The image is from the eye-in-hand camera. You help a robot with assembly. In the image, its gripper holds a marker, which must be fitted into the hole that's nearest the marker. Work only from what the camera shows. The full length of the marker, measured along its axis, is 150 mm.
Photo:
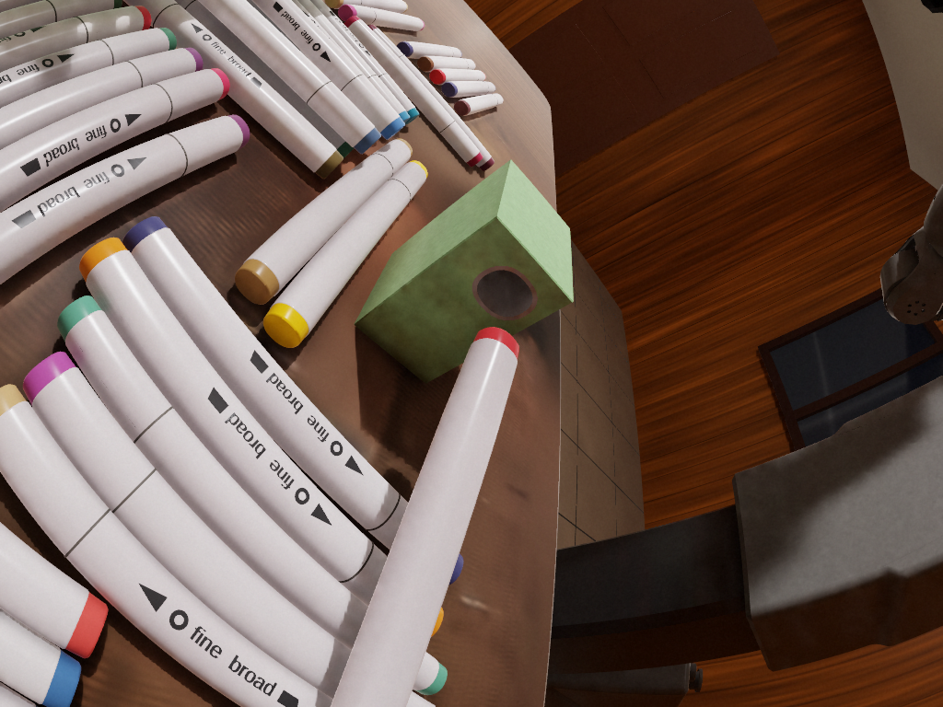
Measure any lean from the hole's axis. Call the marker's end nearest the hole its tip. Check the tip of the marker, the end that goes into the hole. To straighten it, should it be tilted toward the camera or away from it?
Away from it
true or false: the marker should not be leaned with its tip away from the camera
false
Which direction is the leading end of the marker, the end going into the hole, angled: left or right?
right
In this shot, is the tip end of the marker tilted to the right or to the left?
It's tilted to the right.
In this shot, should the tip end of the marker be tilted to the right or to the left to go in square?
It should be tilted to the left.
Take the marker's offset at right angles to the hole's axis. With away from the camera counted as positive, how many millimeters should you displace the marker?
-4.7 mm
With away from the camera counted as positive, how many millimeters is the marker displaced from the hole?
4.7 mm
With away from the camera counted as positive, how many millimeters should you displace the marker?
-4.7 mm
